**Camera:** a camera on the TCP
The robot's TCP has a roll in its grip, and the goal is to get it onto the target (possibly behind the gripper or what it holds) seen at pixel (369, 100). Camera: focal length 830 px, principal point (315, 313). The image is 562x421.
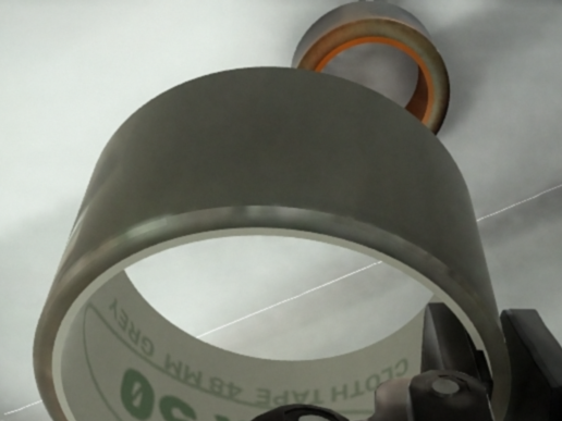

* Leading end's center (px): (282, 242)
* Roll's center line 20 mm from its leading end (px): (280, 301)
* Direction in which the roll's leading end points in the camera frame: [0.00, -0.67, 0.74]
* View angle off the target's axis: 19 degrees
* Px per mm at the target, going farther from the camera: 3.3
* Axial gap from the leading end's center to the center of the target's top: 74.9 mm
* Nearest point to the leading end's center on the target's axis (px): (393, 211)
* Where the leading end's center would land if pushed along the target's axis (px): (286, 125)
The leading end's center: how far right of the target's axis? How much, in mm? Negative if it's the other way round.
-25.3
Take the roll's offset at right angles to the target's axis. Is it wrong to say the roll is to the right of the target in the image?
Yes
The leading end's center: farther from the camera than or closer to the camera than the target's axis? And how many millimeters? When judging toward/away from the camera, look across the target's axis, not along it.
5.3 mm farther
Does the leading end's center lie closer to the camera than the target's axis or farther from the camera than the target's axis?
Farther
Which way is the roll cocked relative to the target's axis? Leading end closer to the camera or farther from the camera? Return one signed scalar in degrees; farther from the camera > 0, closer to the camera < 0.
-9
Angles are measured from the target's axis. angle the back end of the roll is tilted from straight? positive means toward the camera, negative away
-9°
